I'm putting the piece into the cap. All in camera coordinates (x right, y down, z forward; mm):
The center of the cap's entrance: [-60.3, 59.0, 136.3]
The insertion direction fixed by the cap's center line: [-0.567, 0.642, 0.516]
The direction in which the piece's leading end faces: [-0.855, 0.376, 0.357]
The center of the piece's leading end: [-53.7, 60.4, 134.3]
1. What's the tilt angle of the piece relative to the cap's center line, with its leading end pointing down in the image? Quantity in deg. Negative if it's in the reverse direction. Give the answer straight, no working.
-2.5
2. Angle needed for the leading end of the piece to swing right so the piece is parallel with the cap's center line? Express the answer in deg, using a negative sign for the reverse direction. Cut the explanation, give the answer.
24.3
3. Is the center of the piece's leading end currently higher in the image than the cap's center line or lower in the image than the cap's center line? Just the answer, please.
lower
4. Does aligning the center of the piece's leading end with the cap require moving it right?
no
